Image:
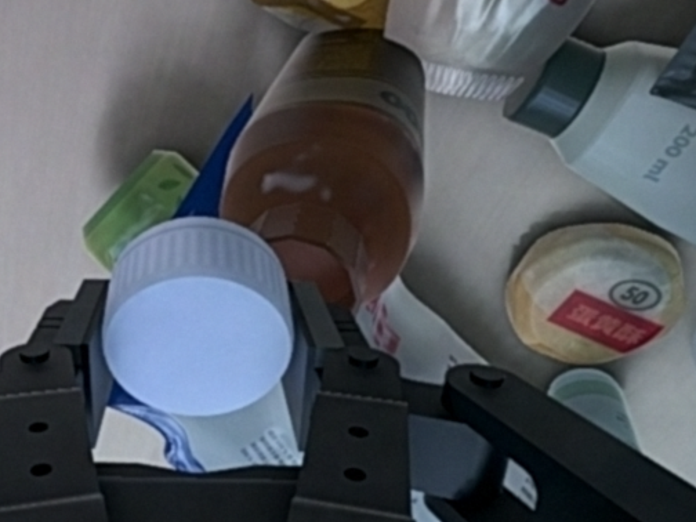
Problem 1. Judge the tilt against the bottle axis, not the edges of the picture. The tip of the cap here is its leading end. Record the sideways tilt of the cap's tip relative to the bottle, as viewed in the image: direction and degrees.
Left, 16°
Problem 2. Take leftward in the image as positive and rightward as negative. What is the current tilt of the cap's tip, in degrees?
16°
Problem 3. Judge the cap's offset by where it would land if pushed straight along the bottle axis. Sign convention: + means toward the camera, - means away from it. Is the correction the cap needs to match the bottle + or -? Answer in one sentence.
The correction is -.
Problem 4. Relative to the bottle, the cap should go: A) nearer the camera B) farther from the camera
B
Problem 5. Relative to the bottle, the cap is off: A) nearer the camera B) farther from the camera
A
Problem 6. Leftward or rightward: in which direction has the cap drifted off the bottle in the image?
Leftward
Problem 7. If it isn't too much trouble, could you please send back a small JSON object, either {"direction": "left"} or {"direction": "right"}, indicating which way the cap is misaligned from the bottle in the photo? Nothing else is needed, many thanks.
{"direction": "left"}
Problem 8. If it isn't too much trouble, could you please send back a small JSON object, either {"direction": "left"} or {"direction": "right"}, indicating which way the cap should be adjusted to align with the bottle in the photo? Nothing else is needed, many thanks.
{"direction": "right"}
